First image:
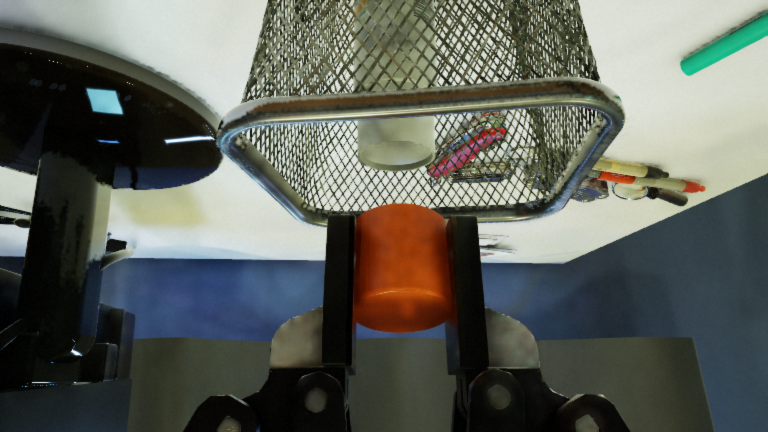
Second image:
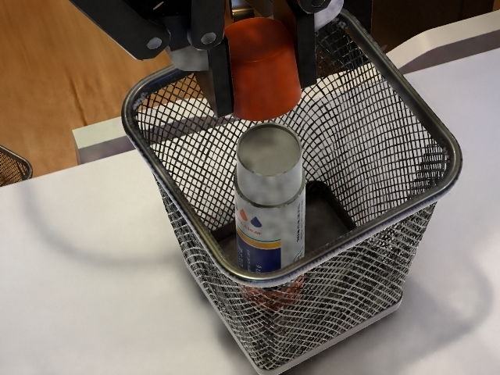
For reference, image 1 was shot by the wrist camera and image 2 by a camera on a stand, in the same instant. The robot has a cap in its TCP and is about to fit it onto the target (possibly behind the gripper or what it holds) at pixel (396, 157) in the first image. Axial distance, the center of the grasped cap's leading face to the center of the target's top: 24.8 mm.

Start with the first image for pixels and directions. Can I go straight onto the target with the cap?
Not yet. Swing the cap's rear end 18° farther from the camera, pivoting on its leading end. Shift the cap 5.3 mm farther from the camera. Then push it straight on.
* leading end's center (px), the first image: (399, 231)
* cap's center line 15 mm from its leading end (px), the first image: (400, 278)
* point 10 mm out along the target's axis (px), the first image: (396, 188)
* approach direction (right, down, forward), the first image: [-0.01, -0.96, 0.28]
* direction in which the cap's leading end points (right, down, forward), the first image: [-0.01, -0.82, 0.57]
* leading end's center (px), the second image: (263, 97)
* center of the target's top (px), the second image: (269, 149)
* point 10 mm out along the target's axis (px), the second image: (268, 133)
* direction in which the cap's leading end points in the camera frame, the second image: [0.15, 0.76, 0.64]
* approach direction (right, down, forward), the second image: [0.02, 0.54, 0.84]
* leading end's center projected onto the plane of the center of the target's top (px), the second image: (263, 137)
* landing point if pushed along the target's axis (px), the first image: (398, 150)
